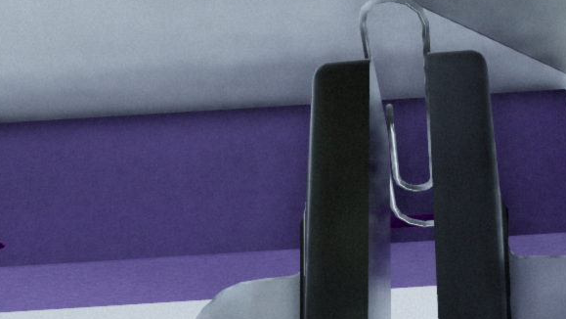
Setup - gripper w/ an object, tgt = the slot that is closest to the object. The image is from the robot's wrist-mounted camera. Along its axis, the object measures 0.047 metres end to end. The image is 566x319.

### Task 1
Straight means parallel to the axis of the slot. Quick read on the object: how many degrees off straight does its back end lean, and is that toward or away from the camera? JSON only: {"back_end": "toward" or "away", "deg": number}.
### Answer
{"back_end": "away", "deg": 11}
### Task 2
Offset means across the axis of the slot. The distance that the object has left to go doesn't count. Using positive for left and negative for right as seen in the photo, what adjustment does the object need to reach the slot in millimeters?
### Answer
+2.1 mm
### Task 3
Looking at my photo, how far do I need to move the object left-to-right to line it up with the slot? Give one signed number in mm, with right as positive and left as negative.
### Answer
-2.1 mm
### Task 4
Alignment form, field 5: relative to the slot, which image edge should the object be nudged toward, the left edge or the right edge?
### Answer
Left edge
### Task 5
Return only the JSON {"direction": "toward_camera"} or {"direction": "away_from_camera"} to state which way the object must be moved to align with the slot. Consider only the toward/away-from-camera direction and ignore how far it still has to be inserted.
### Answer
{"direction": "away_from_camera"}
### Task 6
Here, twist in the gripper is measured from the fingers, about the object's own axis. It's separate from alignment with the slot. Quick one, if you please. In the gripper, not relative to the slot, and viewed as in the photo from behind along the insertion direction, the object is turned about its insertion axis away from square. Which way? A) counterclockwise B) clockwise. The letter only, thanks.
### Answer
B
